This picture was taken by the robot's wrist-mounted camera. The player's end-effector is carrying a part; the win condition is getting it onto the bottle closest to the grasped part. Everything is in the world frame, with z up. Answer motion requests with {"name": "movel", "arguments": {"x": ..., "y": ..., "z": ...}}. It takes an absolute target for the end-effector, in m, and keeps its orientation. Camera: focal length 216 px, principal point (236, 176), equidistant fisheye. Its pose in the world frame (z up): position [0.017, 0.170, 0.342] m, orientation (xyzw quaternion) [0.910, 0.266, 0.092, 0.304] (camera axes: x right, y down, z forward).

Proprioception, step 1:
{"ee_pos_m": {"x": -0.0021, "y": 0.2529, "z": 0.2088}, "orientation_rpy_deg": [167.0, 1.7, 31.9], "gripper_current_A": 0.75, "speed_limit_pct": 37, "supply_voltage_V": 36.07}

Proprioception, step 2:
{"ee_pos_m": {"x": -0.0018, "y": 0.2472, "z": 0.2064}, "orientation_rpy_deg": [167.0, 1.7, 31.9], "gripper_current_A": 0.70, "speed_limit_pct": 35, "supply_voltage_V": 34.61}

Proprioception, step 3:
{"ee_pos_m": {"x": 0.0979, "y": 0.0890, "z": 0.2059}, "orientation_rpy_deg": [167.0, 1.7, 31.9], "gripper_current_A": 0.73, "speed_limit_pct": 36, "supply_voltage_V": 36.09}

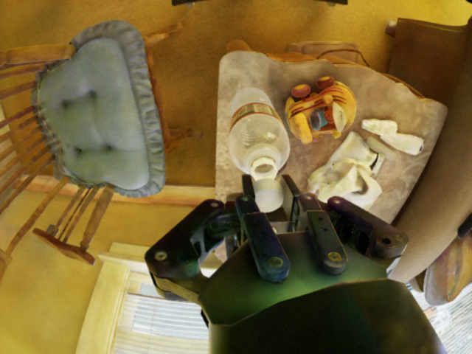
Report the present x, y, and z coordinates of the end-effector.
{"x": 0.0979, "y": 0.0890, "z": 0.2059}

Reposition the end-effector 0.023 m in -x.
{"name": "movel", "arguments": {"x": 0.0749, "y": 0.0890, "z": 0.2059}}

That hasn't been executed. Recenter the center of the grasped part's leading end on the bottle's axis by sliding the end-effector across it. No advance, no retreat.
{"name": "movel", "arguments": {"x": 0.0956, "y": 0.0947, "z": 0.2059}}

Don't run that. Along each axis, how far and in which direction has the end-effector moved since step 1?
{"x": 0.1000, "y": -0.1639, "z": -0.0029}
